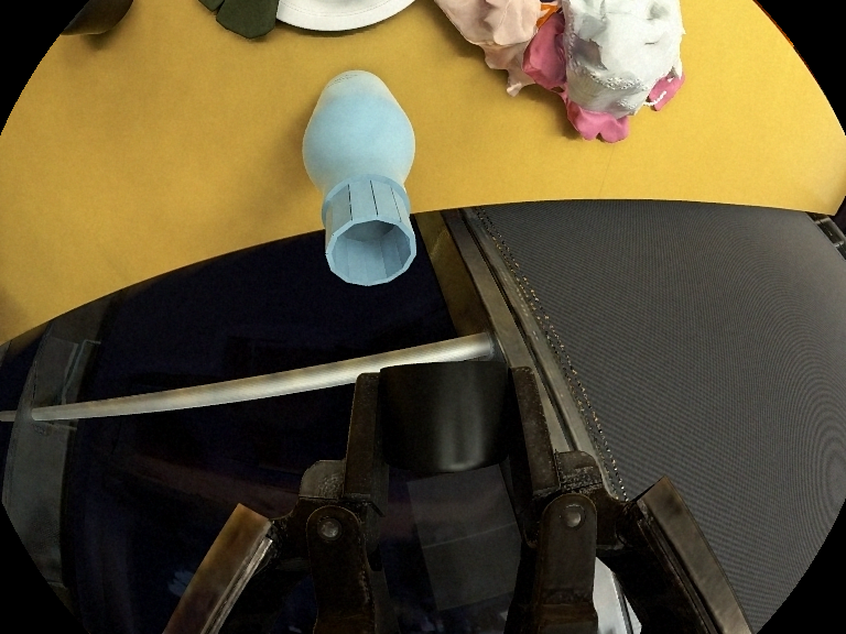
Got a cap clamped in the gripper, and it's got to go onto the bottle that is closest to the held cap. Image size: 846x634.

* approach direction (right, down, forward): [-0.22, -0.77, 0.60]
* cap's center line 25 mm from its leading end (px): [447, 451]
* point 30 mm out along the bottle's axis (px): [383, 321]
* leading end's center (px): [443, 368]
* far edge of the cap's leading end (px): [445, 372]
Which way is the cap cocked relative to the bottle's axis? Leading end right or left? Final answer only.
right
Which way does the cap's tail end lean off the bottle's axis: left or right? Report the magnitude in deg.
left, 12°
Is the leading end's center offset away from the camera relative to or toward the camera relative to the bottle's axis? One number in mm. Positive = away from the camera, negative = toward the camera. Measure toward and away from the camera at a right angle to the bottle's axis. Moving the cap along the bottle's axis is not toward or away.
12.8
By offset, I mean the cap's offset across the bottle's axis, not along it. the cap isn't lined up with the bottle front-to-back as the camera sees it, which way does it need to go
forward, toward the camera
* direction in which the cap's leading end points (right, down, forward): [-0.04, -0.97, 0.24]
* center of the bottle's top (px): [371, 253]
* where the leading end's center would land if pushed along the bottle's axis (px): [414, 270]
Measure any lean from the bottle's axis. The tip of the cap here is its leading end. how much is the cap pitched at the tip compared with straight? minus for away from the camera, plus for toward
+23°
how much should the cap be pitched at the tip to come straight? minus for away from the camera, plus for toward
-23°
